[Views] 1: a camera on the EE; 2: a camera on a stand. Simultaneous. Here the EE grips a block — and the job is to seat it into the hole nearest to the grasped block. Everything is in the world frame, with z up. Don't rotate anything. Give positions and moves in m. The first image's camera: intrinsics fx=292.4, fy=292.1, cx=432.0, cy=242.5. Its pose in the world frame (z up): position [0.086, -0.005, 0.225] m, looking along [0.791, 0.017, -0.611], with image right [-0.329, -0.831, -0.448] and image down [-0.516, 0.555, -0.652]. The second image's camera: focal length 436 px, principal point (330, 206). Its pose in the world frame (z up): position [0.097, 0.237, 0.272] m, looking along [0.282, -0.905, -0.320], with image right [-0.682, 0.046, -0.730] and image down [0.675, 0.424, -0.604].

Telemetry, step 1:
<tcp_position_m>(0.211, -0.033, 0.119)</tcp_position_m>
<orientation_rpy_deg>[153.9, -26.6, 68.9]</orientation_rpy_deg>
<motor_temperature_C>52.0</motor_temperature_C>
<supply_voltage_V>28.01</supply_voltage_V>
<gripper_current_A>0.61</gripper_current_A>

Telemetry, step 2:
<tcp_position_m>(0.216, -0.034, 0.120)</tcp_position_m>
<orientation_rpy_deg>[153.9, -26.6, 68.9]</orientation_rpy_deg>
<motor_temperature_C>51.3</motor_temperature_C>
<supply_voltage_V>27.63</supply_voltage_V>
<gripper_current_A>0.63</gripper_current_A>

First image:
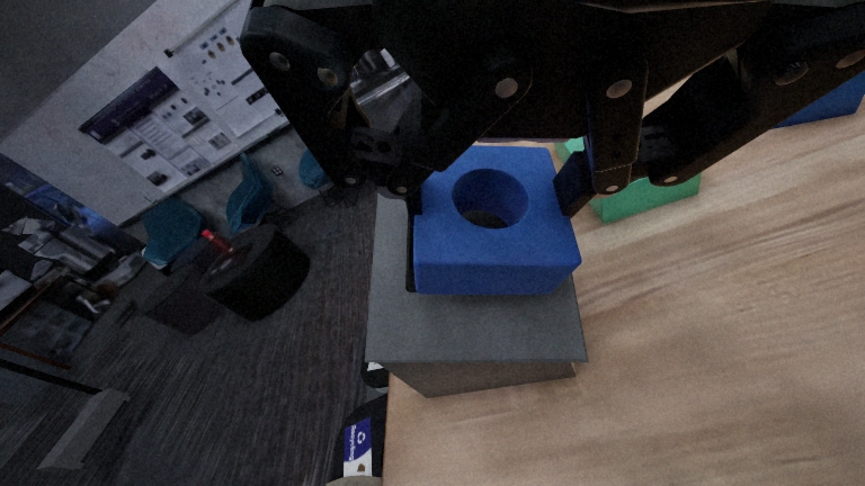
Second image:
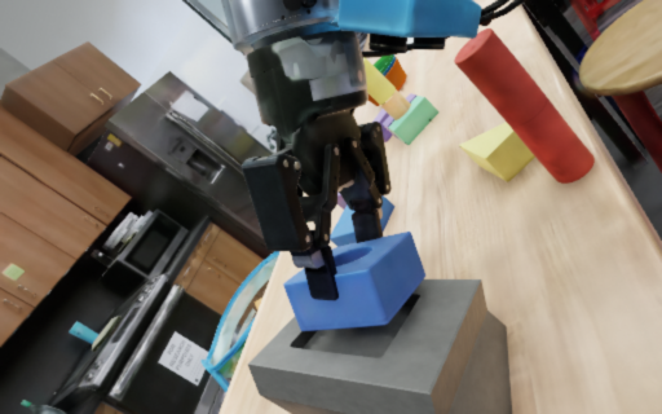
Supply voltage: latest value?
27.63 V
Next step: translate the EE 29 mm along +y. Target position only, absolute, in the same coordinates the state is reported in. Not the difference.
(0.216, -0.005, 0.120)
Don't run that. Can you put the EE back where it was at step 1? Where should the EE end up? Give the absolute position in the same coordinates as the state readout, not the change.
(0.211, -0.033, 0.119)
